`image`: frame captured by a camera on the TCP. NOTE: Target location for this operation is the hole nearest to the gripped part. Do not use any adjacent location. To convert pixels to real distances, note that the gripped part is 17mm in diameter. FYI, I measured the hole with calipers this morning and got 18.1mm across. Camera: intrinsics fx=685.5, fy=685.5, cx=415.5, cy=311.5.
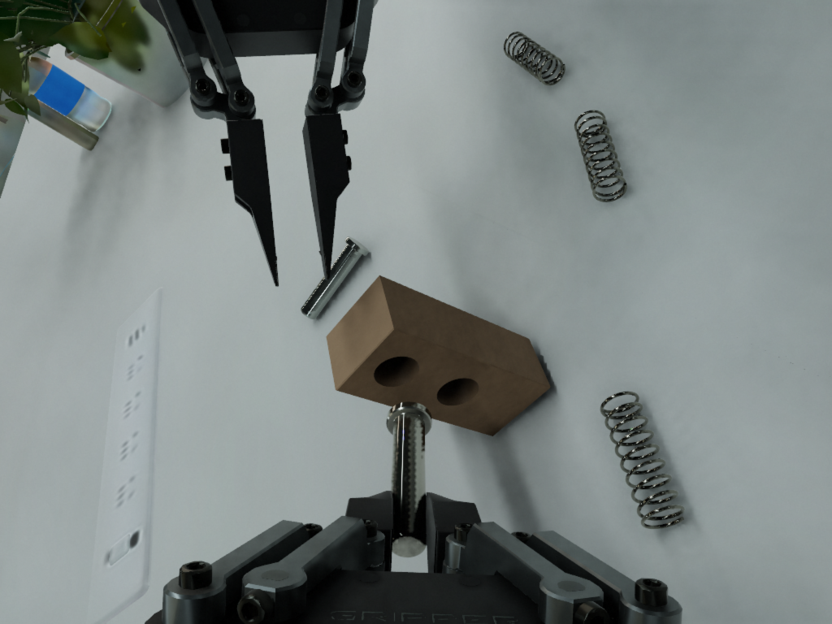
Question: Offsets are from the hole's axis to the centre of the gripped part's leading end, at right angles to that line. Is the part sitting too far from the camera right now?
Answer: Yes
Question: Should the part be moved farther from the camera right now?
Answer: No
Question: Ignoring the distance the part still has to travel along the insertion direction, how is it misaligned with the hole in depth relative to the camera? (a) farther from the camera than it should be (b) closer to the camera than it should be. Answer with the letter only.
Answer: a
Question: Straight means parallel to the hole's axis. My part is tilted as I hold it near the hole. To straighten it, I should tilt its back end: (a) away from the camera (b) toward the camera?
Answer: a
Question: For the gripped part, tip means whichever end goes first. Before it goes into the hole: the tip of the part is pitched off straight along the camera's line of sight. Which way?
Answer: Away from the lens
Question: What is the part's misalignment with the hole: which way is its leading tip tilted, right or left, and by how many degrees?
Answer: Right, 10.3 degrees
